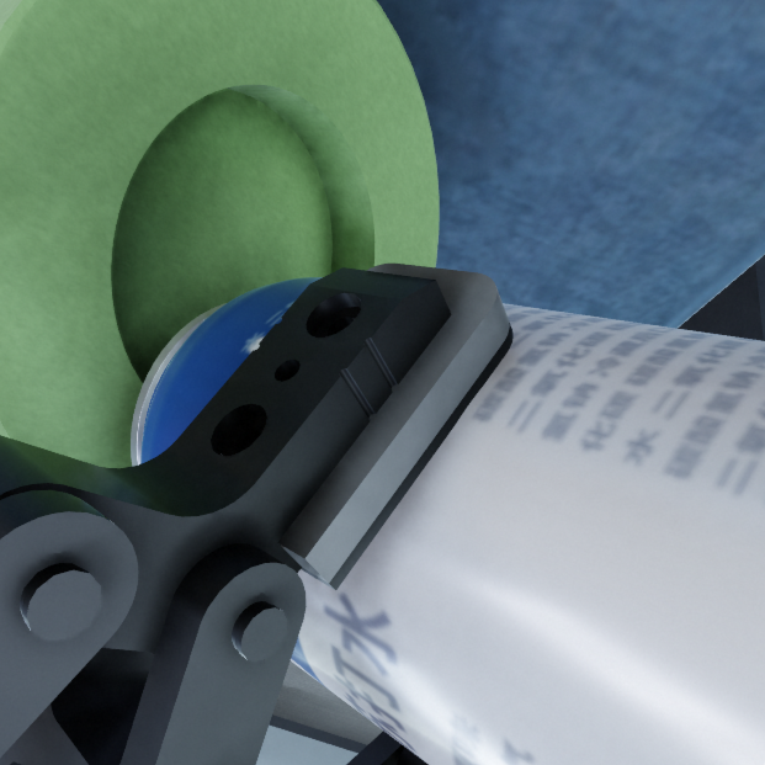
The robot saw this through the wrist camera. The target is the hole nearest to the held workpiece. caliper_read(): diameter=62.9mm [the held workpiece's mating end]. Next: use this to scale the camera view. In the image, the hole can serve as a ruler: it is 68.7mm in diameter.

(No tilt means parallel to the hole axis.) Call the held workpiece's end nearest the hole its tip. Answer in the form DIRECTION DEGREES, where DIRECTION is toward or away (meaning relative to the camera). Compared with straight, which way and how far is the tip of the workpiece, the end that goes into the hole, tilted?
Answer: away 4
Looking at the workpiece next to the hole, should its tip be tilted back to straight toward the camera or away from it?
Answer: Its tip should be tilted back toward the camera.
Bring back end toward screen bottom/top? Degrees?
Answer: Toward screen bottom, 2°
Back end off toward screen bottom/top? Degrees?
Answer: Toward screen top, 2°
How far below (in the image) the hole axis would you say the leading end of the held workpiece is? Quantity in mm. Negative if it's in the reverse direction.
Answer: 31.0
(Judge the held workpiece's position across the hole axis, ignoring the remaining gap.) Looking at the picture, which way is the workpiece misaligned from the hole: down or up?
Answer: Down
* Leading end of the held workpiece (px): [246, 427]
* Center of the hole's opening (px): [264, 275]
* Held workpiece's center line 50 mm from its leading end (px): [433, 505]
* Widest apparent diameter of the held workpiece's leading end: 255 px
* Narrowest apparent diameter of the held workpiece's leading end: 197 px
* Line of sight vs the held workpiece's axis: 40 degrees
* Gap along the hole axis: 4.9 mm
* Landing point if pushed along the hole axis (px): [231, 420]
